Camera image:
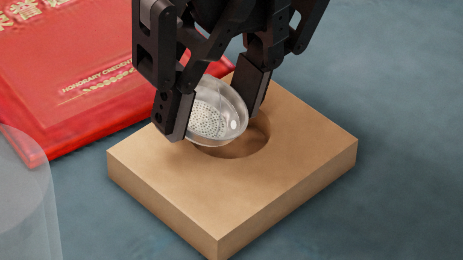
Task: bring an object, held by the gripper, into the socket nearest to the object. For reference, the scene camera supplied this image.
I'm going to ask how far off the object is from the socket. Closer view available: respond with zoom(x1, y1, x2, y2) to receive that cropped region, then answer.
zoom(90, 10, 340, 260)
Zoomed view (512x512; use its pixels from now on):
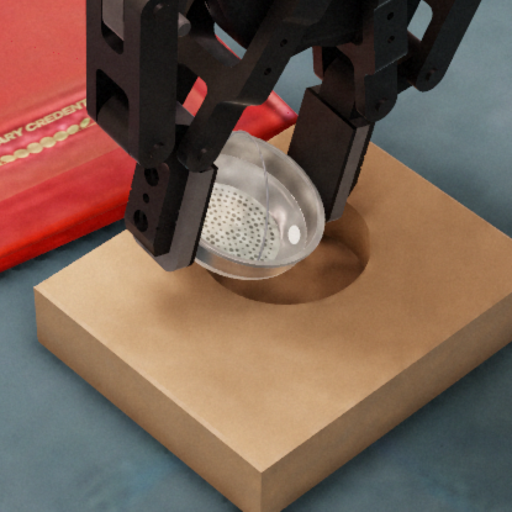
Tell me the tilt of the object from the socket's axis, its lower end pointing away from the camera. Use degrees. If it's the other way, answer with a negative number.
4
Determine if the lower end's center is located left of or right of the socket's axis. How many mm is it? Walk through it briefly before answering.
Lower end at [225, 228], socket at [284, 242]
Gap along the axis ≈ 9.1 mm
Pushed straight in, it lands at [225, 250]
Its miss has a component of 59.2 px left
Scale that way ≈ 3.35 px/mm
Offset = 59.2 / 3.35 = 17.7 mm
Answer: 17.7 mm left
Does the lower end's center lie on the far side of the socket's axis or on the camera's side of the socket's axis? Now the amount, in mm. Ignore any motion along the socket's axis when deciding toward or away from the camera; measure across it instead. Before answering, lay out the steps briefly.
Lower end at [225, 228], socket at [284, 242]
Gap along the axis ≈ 9.1 mm
Pushed straight in, it lands at [225, 250]
Its miss has a component of 8.8 px towards the camera
Scale that way ≈ 2.34 px/mm
Offset = 8.8 / 2.34 = 3.8 mm
Answer: 3.8 mm to the camera's side
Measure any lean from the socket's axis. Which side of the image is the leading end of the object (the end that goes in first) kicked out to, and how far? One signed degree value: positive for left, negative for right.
21°
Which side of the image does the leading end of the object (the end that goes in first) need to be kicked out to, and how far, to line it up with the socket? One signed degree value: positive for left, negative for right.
-21°
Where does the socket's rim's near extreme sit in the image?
[284, 304]
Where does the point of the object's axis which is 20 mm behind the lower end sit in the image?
[249, 185]
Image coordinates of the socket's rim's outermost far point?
[284, 182]
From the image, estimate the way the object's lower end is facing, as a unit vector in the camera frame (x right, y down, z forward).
[-0.38, 0.61, 0.69]
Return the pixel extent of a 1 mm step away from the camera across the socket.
2.3
